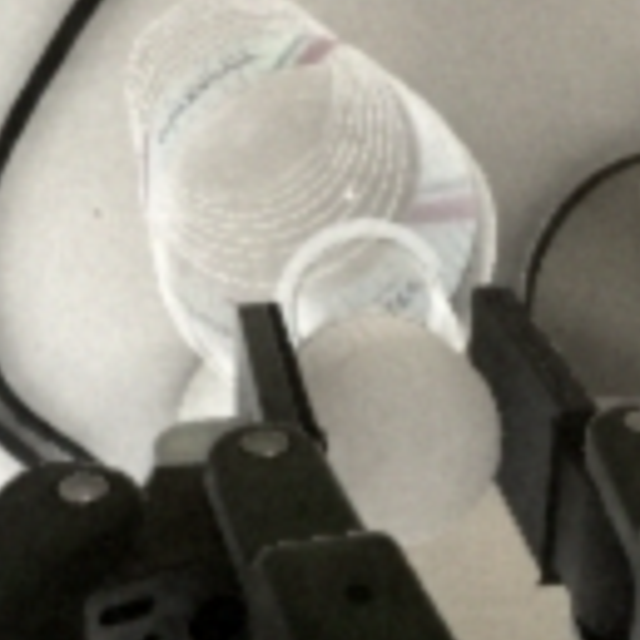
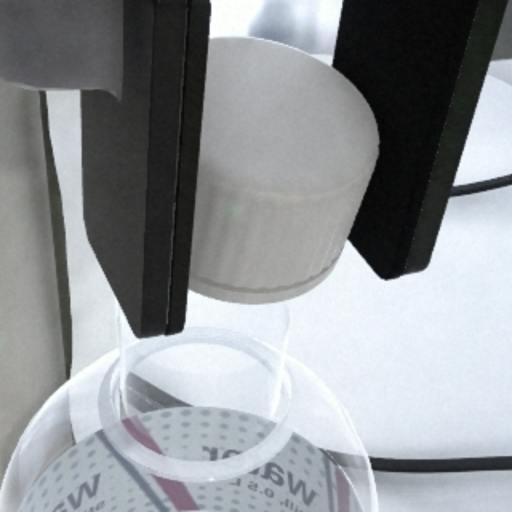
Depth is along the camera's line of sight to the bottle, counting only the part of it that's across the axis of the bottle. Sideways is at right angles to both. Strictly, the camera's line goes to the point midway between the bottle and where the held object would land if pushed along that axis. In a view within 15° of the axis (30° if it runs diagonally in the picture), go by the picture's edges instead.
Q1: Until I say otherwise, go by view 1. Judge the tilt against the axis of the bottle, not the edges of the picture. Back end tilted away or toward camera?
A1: toward
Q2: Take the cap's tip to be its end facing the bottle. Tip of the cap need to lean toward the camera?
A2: Yes
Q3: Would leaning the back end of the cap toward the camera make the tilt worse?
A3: Yes
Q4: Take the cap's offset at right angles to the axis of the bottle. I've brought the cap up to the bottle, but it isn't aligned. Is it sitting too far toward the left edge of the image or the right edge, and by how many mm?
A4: The left edge, 6.3 mm
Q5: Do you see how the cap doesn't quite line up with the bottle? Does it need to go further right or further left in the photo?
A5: It needs to go further right.
